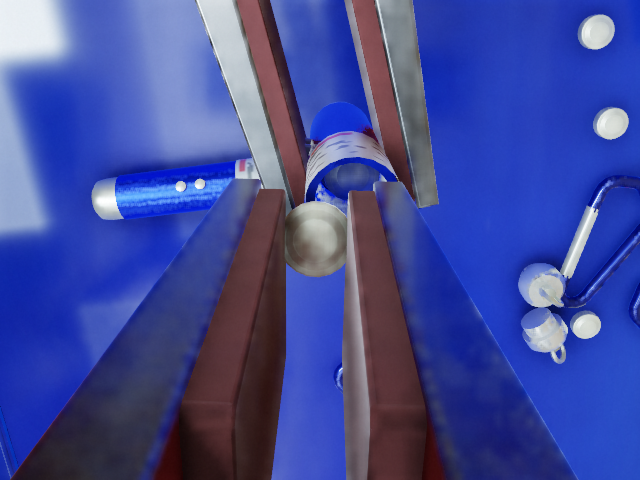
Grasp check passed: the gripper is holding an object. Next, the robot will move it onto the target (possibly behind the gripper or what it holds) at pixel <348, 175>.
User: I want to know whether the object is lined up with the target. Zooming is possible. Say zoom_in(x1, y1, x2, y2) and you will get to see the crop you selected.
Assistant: zoom_in(210, 110, 420, 320)
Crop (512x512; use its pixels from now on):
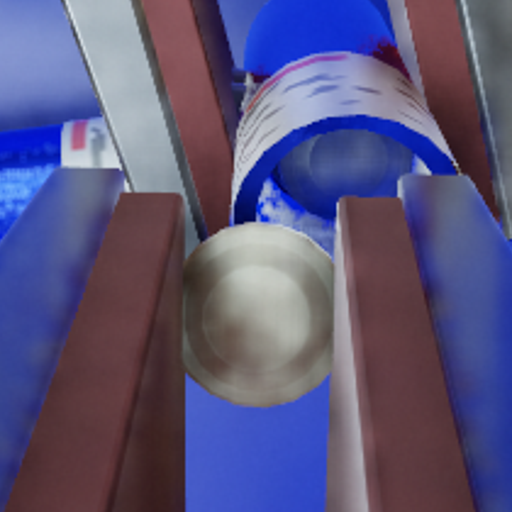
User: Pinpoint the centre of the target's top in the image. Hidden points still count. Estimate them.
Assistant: [337, 160]
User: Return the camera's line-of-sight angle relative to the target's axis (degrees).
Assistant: 14°
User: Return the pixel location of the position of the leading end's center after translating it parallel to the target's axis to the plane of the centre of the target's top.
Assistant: [268, 191]
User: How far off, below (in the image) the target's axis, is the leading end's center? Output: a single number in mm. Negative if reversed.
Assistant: 2
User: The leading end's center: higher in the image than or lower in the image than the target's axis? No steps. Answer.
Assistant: Lower
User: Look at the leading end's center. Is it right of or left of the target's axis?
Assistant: Left
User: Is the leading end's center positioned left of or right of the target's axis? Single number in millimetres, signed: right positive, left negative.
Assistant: -4
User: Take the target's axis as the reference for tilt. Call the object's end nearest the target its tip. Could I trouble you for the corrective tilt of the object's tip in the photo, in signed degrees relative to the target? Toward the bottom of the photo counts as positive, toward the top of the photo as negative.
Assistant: -14°
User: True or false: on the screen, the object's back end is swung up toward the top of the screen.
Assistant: True
